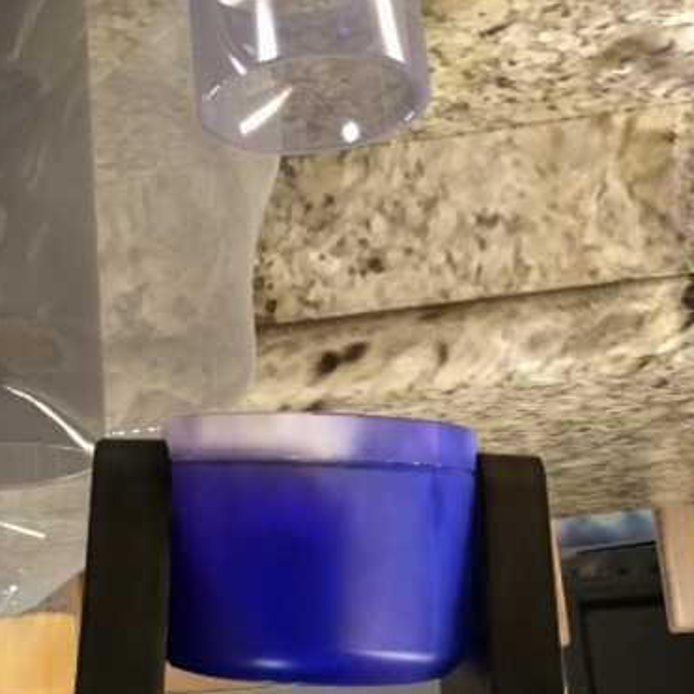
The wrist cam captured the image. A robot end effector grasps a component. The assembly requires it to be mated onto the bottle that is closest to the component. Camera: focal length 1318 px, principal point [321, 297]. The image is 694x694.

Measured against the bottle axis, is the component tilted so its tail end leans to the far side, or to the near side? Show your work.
If it were straight, the component would be seen about 78° from end-on
It's seen about 85° from end-on
Its tail end leans 85 - 78 = 7° to the far side, so its leading end points to the near side
Final answer: far side
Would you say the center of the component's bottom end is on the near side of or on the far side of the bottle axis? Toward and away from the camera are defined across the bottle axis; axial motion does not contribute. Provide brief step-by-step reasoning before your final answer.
Leading end at [318, 425], bottle at [314, 106]
Gap along the axis ≈ 35.0 mm
Pushed straight on, it lands at [287, 101]
Its miss has a component of 7.4 px to the near side
Scale that way ≈ 4.11 px/mm
Offset = 7.4 / 4.11 = 1.8 mm
Final answer: near side
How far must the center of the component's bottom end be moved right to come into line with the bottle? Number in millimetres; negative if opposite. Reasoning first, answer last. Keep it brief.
Leading end at [318, 425], bottle at [314, 106]
Gap along the axis ≈ 35.0 mm
Pushed straight on, it lands at [287, 101]
Its miss has a component of 26.2 px left
Scale that way ≈ 9.39 px/mm
Offset = 26.2 / 9.39 = 2.8 mm
Final answer: 2.8
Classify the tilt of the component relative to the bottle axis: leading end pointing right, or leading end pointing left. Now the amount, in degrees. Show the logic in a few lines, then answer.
Leading end at [318, 425]
20 mm back along its center line: [311, 635]
If it were straight, that would be at [338, 635]
The difference has a component of 27.5 px left
At about 10.6 px/mm, that's 27.5 / 10.6 = 2.6 mm
Its tail end leans asin(2.6 / 20) = 7° that way, so its leading end points right
Final answer: right, 7°
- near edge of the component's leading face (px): [312, 411]
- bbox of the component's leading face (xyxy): [160, 410, 476, 437]
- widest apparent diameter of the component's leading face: 316 px
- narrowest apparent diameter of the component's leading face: 26 px
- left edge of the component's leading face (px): [161, 420]
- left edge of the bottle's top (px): [196, 118]
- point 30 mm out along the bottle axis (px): [341, 377]
